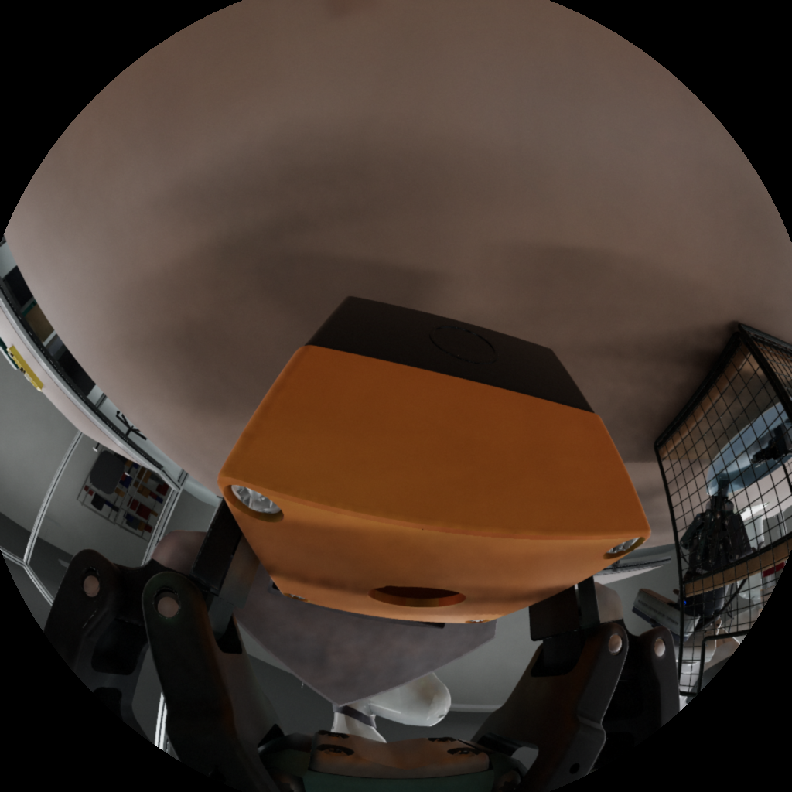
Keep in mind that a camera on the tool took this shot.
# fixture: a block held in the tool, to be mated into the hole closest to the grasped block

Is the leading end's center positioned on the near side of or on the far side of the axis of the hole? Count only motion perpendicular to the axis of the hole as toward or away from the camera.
far side

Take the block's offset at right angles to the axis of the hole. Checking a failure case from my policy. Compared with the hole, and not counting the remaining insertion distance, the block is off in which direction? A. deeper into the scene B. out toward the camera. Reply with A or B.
A

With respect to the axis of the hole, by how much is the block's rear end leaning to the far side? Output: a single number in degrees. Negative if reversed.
-1

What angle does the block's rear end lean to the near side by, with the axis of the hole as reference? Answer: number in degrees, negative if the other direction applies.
1

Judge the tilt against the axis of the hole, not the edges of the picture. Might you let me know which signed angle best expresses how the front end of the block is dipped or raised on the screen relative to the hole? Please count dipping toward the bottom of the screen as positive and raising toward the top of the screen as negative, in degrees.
+16°

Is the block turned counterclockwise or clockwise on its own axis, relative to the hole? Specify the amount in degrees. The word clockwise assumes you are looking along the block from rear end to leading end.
1° counterclockwise

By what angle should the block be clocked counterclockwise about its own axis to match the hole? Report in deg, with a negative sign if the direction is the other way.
-1

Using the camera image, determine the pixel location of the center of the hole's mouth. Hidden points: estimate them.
[377, 540]

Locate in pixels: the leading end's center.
[396, 538]

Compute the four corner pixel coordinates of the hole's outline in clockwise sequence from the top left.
[315, 444], [462, 491], [444, 628], [266, 591]

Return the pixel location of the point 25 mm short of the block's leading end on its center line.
[412, 508]

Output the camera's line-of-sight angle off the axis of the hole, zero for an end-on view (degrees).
17

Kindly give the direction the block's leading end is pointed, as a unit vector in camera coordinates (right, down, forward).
[-0.20, 0.76, 0.62]

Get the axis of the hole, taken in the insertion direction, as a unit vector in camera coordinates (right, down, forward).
[-0.33, 0.55, 0.76]

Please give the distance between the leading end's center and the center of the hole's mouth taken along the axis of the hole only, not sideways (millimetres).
16.1

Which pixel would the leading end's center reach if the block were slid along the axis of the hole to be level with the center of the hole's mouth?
[383, 543]
